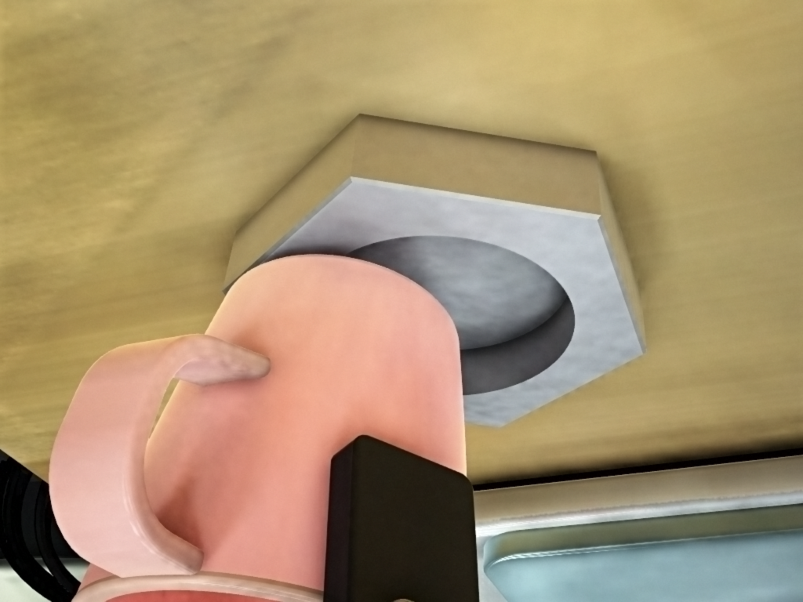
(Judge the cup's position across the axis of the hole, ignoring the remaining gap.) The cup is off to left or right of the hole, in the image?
Left
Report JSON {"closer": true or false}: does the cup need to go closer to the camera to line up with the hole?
{"closer": false}
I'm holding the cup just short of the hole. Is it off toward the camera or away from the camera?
It's off toward the camera.
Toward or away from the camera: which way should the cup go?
Away from the camera
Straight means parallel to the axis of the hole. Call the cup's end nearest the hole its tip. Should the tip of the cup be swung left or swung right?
It should be swung left.
